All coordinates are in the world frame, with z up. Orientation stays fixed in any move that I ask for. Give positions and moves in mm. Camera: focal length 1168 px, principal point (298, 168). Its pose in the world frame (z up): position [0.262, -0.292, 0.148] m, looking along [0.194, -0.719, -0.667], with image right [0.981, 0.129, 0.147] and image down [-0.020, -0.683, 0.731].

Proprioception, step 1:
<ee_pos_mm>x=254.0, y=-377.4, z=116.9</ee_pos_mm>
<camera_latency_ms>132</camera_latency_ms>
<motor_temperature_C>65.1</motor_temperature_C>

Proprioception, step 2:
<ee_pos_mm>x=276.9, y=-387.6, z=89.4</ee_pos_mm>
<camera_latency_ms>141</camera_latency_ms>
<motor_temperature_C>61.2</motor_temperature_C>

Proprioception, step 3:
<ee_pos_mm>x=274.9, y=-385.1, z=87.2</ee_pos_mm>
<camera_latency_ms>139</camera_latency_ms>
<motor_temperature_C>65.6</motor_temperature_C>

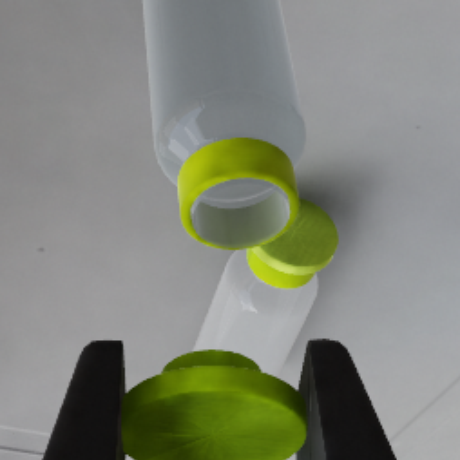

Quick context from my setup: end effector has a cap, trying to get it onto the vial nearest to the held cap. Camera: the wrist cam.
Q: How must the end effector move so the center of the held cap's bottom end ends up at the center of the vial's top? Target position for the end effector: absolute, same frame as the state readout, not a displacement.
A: x=281.9, y=-395.3, z=58.7
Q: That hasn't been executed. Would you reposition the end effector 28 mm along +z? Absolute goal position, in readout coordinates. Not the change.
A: x=274.9, y=-385.1, z=115.2
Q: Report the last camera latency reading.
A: 139 ms
